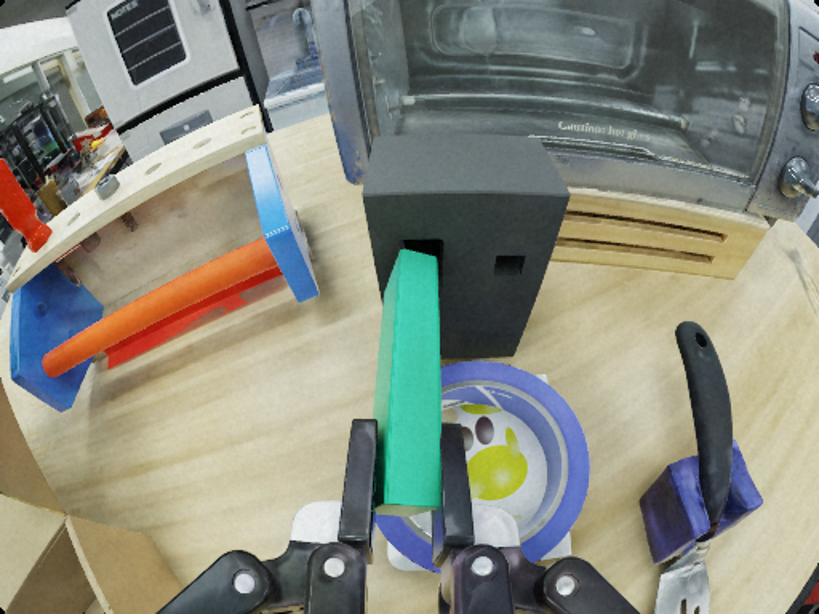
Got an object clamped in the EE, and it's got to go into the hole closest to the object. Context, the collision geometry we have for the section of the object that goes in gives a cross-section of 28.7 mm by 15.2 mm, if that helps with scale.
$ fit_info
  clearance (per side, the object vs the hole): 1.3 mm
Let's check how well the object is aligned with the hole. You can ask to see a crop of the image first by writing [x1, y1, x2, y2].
[210, 160, 610, 560]
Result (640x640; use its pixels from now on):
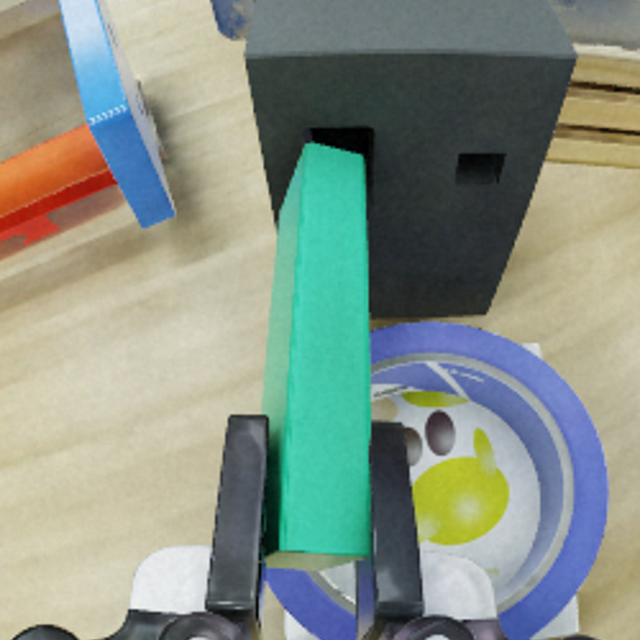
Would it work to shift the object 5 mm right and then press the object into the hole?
Not yet. Tilt the object's rear end 3° to the far side, pivoting on its leading end. Roll it 19° counterclockwise, as seen from its rear end. Then make that move, and push it straight in.
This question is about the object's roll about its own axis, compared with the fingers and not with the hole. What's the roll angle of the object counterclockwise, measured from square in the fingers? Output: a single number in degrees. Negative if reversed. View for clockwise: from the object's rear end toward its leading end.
-13
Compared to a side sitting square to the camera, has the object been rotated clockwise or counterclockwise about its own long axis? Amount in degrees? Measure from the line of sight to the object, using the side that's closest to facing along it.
clockwise, 15°
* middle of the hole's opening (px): (339, 171)
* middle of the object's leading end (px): (319, 187)
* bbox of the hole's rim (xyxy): [301, 126, 375, 209]
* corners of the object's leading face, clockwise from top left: (306, 140), (366, 155), (331, 228), (277, 216)
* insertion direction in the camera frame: [0.02, -0.80, 0.60]
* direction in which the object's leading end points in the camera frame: [0.03, -0.77, 0.64]
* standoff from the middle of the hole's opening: 5 mm
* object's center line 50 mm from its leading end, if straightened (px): (315, 370)
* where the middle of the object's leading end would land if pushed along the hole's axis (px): (319, 172)
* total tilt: 3°
